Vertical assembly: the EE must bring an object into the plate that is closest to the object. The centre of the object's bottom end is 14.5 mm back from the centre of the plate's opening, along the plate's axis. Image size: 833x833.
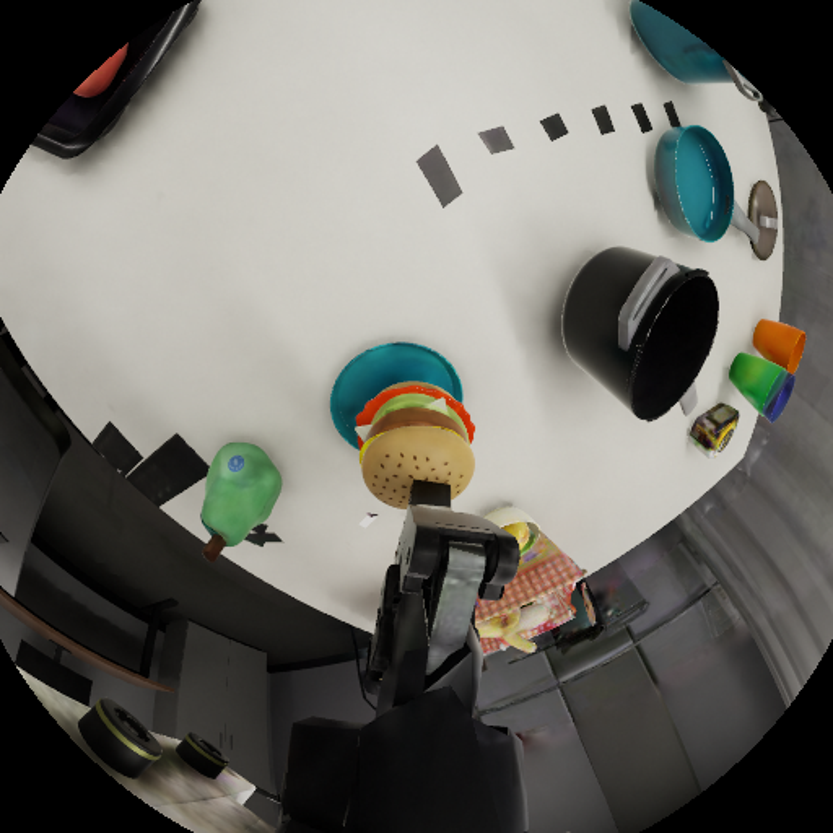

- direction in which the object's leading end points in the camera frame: [-0.03, -0.61, 0.79]
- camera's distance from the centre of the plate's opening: 23.8 cm
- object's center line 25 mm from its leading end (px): [415, 446]
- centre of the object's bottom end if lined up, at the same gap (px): [400, 417]
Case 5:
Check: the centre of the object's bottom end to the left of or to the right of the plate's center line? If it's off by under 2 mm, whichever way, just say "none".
right
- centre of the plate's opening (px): [398, 406]
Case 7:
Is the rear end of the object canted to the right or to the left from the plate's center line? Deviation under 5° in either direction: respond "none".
left
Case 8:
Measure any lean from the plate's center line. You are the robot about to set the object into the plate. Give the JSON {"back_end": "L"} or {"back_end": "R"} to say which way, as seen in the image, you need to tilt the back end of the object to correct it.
{"back_end": "R"}
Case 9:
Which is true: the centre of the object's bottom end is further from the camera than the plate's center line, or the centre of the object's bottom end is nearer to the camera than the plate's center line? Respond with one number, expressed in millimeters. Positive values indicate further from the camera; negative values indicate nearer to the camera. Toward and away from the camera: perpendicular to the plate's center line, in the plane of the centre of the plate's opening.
+7
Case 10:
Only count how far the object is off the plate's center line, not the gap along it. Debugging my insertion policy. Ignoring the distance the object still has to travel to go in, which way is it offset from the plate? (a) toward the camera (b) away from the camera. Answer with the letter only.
b
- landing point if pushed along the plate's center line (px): [410, 411]
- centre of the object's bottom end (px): [414, 422]
